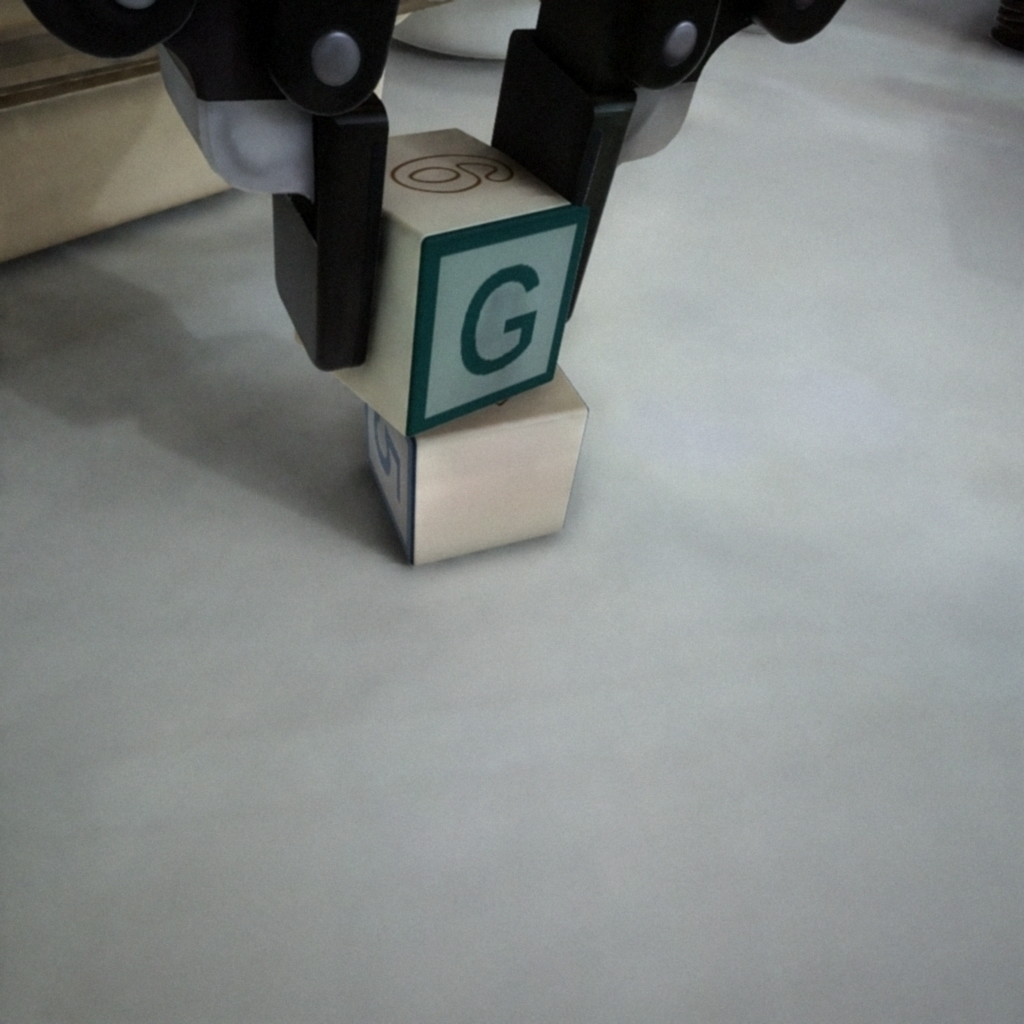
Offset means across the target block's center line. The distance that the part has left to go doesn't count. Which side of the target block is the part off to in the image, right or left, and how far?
Left, 7.8 mm

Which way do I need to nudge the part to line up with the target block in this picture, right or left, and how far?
Right, 7.8 mm

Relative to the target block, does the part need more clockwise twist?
Yes.

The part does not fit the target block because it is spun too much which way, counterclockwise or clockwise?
counterclockwise

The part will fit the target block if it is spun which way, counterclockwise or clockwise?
clockwise

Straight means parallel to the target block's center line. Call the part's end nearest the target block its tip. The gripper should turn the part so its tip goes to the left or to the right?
So the tip goes to the right.

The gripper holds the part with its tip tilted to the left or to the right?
The tip is tilted to the left.

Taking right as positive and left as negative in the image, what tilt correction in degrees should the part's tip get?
3°

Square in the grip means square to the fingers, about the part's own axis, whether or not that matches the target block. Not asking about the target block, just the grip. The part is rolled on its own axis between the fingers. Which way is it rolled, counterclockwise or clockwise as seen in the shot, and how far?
Counterclockwise, 13°

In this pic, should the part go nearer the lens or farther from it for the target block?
Farther

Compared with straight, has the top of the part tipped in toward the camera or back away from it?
It has tipped 4 degrees back away from the camera.
